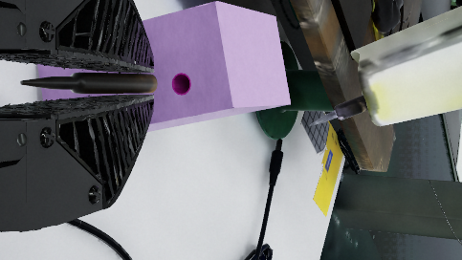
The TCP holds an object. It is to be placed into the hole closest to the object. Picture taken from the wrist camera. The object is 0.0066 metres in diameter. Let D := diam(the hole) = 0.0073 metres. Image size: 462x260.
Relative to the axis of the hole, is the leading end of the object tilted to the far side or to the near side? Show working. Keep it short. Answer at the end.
Leading end at (151, 83)
30 mm back along its center line: (70, 83)
If it were straight, that would be at (87, 82)
The difference has a component of 18.8 px to the far side
At about 2.69 px/mm, that's 18.8 / 2.69 = 7.0 mm
Its rear end leans asin(7.0 / 30) = 13° that way, so its leading end points to the near side
=> Near side

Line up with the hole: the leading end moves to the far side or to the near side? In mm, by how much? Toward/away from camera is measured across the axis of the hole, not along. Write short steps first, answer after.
Leading end at (151, 83), hole at (181, 84)
Gap along the axis ≈ 20.6 mm
Pushed straight in, it lands at (185, 83)
Its miss has a component of 4.5 px to the near side
Scale that way ≈ 2.27 px/mm
Offset = 4.5 / 2.27 = 2.0 mm
=> Far side, 2.0 mm
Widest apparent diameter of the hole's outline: 20 px
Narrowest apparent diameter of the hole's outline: 17 px
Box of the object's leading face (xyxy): [144, 73, 157, 93]
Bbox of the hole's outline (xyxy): [173, 74, 189, 93]
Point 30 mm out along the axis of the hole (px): (128, 83)
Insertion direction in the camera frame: [0.31, -0.03, 0.95]
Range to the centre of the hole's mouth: 23.4 cm
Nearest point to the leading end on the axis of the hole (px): (146, 83)
